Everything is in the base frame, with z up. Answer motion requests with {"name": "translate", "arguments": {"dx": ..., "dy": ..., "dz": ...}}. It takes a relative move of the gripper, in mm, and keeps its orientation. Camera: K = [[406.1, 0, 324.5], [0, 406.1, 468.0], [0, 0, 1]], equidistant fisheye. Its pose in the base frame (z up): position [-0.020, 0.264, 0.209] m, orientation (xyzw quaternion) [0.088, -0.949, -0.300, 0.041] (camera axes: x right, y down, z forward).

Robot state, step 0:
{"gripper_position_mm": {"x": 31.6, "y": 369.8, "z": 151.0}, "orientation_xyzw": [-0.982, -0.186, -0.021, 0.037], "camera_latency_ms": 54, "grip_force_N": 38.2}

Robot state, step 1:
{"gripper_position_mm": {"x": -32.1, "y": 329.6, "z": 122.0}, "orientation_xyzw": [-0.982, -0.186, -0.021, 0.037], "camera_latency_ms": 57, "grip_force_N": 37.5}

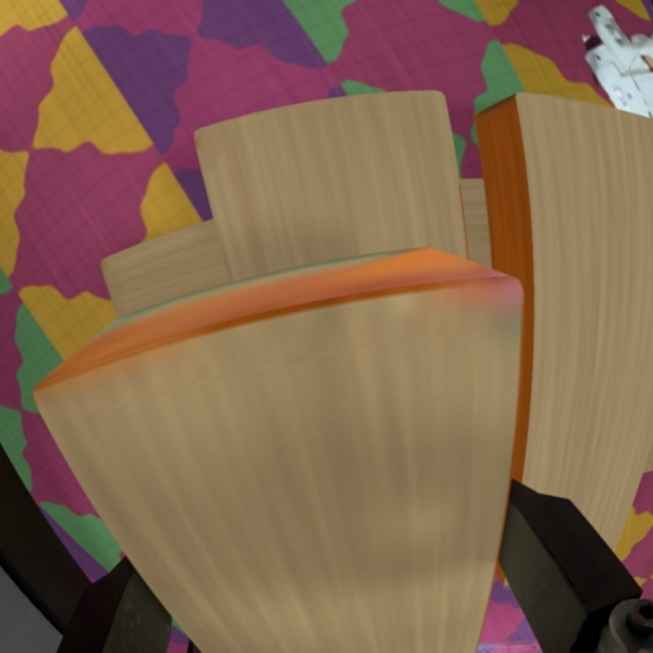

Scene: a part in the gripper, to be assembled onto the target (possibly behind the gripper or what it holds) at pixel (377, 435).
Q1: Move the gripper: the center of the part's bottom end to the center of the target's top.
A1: {"name": "translate", "arguments": {"dx": -25.4, "dy": 6.3, "dz": -37.6}}
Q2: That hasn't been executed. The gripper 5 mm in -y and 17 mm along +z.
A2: {"name": "translate", "arguments": {"dx": 0.0, "dy": -5.0, "dz": 17.0}}
